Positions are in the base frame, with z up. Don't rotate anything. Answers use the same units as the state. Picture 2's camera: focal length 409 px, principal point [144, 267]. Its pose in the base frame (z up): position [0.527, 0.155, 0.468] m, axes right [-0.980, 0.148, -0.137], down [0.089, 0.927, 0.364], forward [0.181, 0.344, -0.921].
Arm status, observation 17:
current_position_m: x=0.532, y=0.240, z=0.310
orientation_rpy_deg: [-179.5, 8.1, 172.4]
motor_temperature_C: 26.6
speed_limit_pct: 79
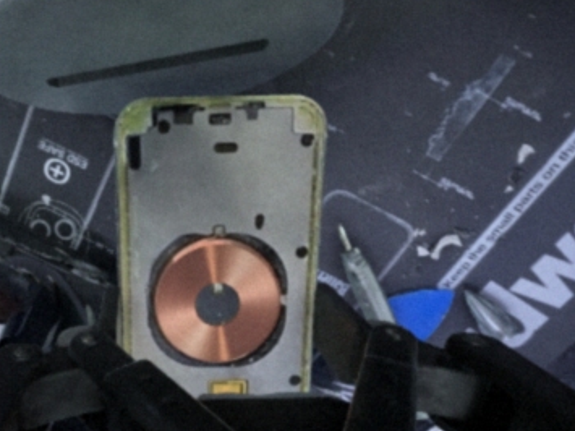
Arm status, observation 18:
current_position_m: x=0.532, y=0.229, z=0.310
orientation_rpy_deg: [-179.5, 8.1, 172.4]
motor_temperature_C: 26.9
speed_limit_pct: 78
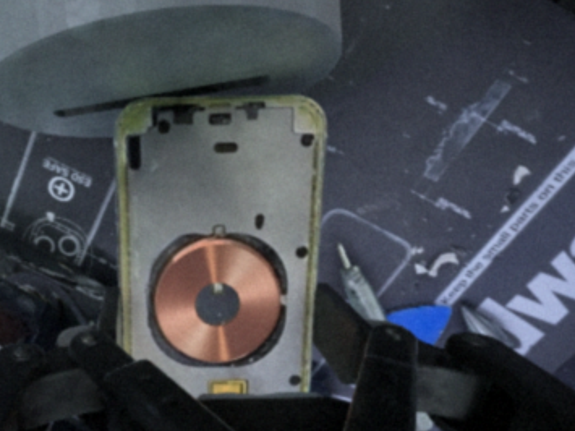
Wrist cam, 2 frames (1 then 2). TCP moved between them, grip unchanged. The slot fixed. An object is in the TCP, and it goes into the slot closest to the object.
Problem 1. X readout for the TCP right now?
0.532 m
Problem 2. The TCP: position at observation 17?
x=0.532, y=0.240, z=0.310
